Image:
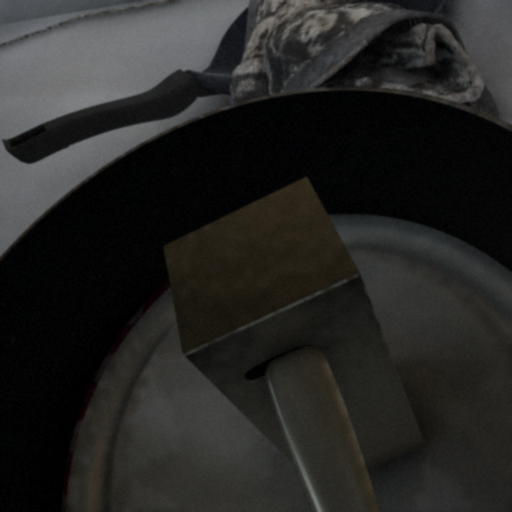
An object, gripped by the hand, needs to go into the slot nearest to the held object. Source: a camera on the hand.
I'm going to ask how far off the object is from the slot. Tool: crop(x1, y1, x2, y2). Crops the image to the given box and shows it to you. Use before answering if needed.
crop(150, 242, 420, 512)
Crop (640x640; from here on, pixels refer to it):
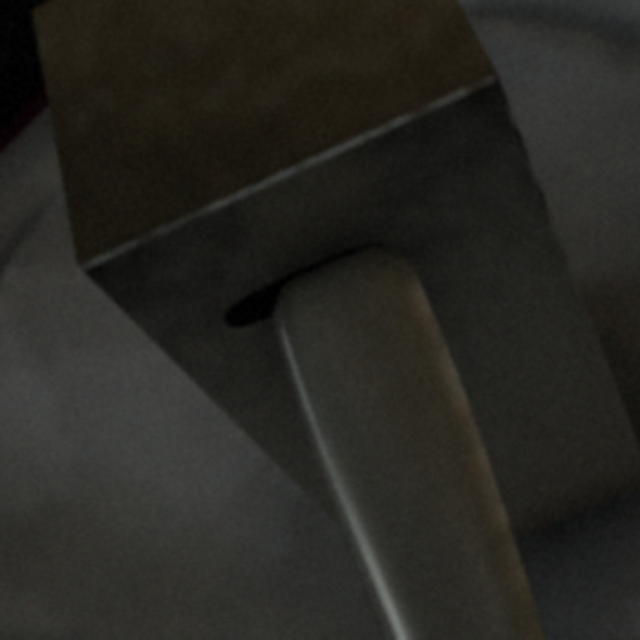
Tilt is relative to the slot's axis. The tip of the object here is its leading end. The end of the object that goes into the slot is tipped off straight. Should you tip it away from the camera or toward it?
away
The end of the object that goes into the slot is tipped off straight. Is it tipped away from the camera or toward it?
toward
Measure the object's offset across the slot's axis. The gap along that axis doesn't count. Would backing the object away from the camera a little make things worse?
No
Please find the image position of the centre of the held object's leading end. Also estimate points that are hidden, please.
[331, 266]
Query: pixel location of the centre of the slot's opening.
[305, 284]
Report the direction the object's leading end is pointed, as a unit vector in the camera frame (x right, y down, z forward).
[-0.28, -0.76, 0.59]
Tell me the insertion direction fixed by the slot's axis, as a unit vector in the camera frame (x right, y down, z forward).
[-0.24, -0.68, 0.69]
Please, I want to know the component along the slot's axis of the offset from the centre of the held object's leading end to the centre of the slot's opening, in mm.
2.0 mm
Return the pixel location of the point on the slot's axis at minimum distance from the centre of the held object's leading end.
[310, 301]
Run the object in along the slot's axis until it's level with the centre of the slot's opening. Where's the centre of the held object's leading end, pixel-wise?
[325, 249]
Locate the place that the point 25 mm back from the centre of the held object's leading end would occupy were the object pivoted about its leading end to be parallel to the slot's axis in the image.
[419, 512]
